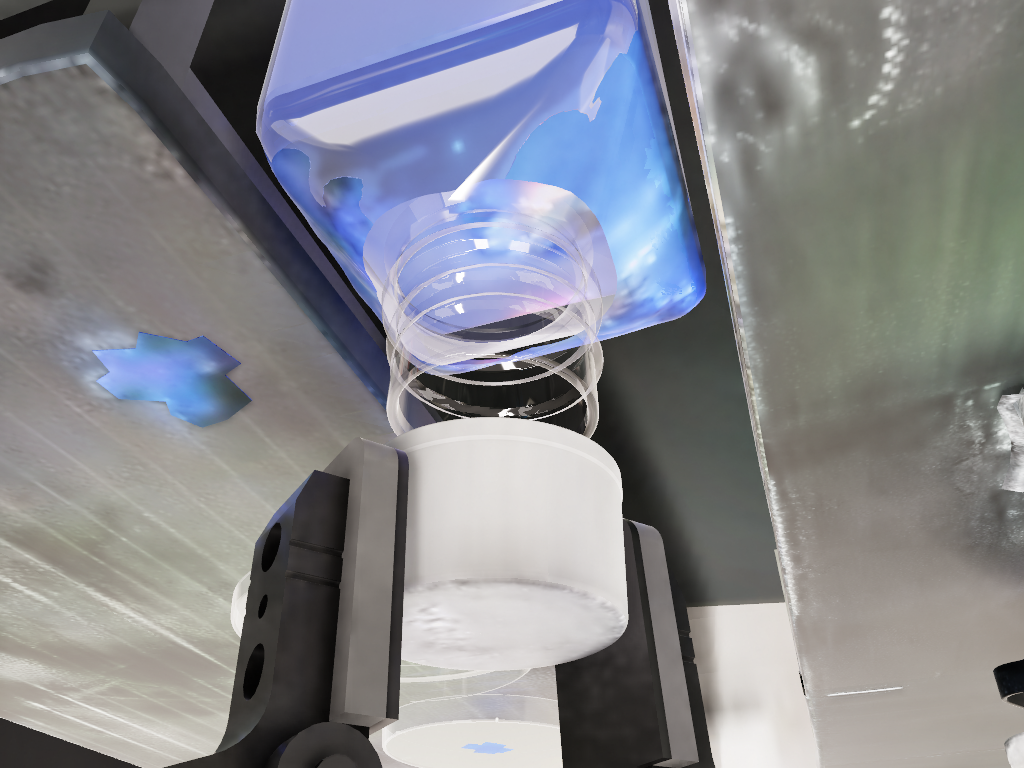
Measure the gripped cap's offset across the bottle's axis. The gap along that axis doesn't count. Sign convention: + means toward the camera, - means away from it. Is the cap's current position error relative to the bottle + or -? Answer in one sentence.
The error is -.
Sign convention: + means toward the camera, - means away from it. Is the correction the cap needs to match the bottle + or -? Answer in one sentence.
The correction is +.
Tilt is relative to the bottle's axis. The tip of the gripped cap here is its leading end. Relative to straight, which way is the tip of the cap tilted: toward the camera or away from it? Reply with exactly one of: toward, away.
toward
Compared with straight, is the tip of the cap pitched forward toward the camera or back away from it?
The tip is pitched forward toward the camera.
